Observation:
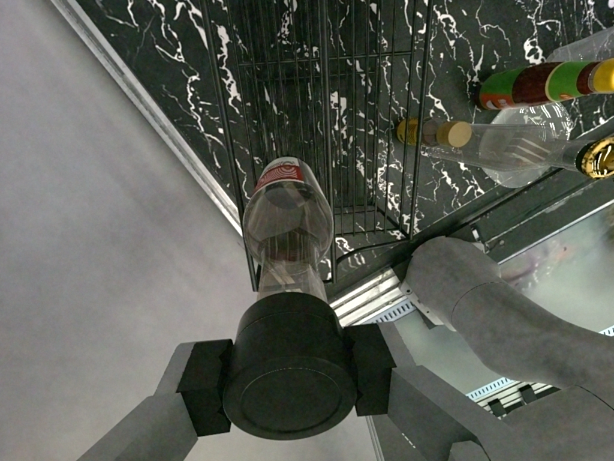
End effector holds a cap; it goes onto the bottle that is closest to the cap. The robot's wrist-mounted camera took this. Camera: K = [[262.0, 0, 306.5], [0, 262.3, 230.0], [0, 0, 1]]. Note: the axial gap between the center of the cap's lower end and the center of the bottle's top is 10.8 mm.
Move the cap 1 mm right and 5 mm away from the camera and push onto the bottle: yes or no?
No. Swing the cap's back end 2° toward the camera, pivoting on its leading end. Then make that move, and slide it straight on.

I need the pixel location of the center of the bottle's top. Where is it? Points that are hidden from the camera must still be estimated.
(290, 319)

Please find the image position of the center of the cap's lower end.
(289, 331)

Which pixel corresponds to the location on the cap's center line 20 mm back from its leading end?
(291, 391)

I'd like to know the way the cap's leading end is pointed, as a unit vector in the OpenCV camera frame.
[-0.08, -0.42, 0.90]

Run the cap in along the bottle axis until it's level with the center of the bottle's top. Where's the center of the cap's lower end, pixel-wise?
(289, 309)

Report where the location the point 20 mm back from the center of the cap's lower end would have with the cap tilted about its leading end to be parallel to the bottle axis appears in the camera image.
(290, 389)
